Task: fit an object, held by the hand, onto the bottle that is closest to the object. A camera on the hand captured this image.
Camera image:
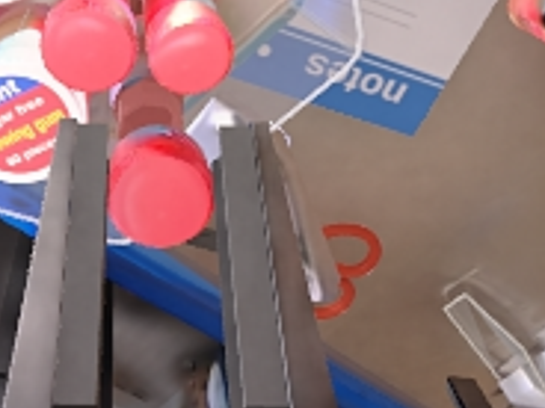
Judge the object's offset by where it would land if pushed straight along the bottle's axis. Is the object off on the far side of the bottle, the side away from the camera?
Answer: No
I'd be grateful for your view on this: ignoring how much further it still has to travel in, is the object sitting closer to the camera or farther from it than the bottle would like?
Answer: closer
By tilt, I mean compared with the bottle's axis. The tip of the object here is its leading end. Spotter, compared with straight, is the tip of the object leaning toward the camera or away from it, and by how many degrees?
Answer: Away from the camera, 10.5°
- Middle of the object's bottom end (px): (157, 172)
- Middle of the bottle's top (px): (150, 130)
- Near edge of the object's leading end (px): (153, 124)
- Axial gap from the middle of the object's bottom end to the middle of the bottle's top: 38.8 mm
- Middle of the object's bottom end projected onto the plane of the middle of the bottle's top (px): (151, 111)
